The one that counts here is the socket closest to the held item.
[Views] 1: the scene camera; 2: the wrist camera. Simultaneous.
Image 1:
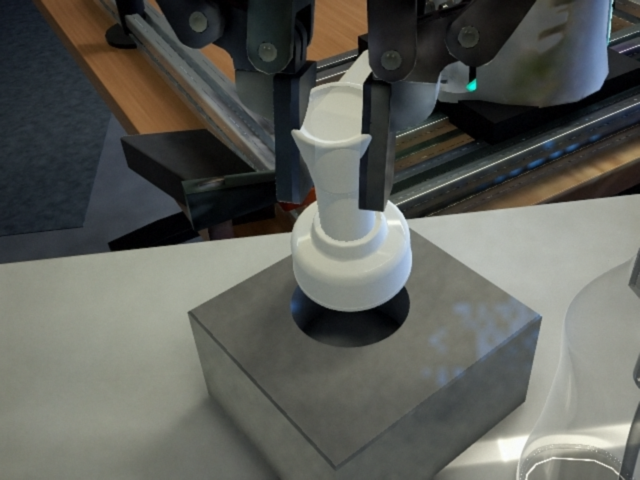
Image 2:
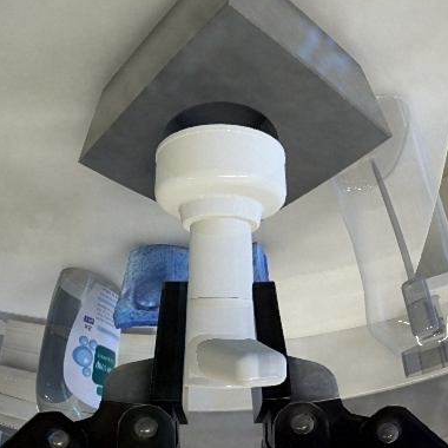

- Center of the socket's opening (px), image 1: (349, 302)
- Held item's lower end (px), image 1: (352, 261)
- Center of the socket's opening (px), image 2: (220, 146)
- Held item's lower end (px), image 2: (220, 159)
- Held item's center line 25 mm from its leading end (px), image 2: (219, 232)
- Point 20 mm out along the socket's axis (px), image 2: (220, 190)
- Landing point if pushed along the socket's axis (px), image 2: (220, 131)
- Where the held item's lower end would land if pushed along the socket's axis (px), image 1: (353, 287)

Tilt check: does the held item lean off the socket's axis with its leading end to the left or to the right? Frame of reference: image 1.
Right

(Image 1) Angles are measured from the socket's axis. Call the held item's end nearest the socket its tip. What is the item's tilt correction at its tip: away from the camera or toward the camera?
The tip needs 12° toward the camera.

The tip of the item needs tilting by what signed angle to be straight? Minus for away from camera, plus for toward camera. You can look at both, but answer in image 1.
+12°

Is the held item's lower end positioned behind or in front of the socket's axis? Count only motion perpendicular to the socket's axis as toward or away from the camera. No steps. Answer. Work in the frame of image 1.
Behind

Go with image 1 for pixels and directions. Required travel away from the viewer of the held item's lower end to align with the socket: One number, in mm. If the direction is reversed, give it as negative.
-7

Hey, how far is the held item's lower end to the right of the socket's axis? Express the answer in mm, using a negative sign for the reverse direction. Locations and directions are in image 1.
2

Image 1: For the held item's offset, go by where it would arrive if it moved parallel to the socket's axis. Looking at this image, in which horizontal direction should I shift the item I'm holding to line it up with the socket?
To the left.
